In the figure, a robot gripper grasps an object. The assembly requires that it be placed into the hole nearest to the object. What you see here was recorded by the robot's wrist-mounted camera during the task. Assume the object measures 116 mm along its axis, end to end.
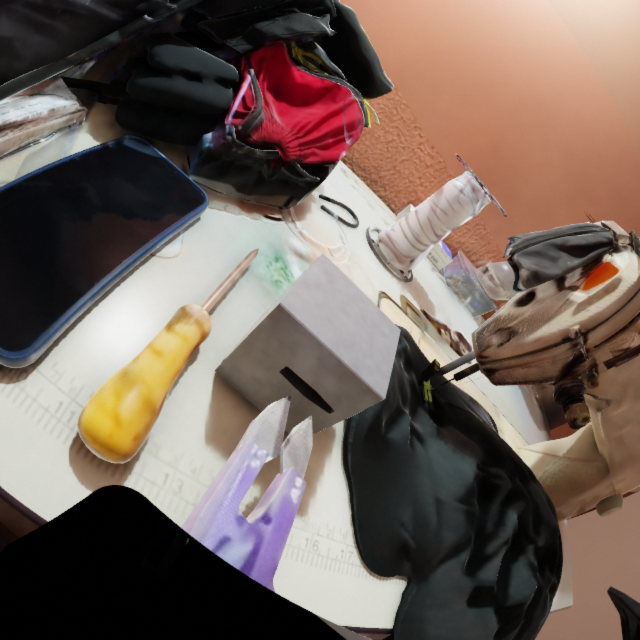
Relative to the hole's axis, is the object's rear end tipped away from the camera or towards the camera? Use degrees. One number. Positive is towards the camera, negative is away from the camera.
+16

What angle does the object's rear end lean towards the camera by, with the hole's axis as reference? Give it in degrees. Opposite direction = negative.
+16

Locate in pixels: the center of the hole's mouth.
(307, 391)

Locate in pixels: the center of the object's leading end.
(300, 405)

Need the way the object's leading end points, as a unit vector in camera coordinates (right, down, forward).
[0.21, -0.30, 0.93]

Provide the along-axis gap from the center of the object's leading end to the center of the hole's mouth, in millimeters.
9.0

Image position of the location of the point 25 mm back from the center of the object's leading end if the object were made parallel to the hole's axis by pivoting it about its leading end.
(276, 452)

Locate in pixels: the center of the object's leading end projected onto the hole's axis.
(300, 406)

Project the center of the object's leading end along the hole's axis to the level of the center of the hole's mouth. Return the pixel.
(307, 391)
